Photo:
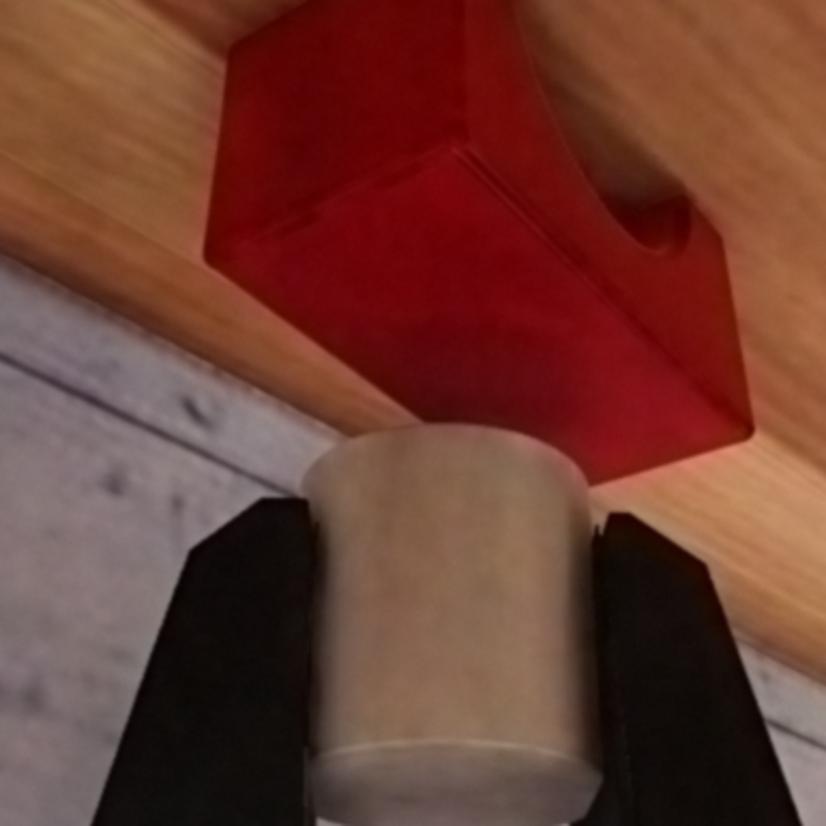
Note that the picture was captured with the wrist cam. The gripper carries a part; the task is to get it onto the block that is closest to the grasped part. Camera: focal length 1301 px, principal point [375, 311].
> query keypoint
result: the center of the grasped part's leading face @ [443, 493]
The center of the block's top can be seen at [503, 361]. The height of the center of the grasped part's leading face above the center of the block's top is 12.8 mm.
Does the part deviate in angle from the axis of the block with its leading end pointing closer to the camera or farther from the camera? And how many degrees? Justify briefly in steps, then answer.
Leading end at [443, 493]
20 mm back along its center line: [444, 692]
If it were straight, that would be at [444, 692]
The difference has a component of 0.1 px closer to the camera
At about 3.81 px/mm, that's 0.1 / 3.81 = 0.0 mm
Its tail end leans asin(0.0 / 20) = 0° that way
Answer: 0 degrees
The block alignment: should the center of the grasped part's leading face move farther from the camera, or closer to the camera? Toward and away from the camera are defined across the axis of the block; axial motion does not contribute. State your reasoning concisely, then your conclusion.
Leading end at [443, 493], block at [503, 361]
Gap along the axis ≈ 12.8 mm
Pushed straight on, it lands at [442, 384]
Its miss has a component of 21.3 px farther from the camera
Scale that way ≈ 5.24 px/mm
Offset = 21.3 / 5.24 = 4.1 mm
Answer: Closer
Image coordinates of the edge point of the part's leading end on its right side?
[588, 492]
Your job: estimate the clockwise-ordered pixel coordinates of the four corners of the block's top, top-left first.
[192, 265], [458, 137], [762, 442], [532, 510]
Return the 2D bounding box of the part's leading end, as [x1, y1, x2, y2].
[299, 420, 588, 555]
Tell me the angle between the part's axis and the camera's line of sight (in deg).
62 degrees
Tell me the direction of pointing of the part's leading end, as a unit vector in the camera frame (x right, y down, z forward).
[0.02, -0.81, 0.58]
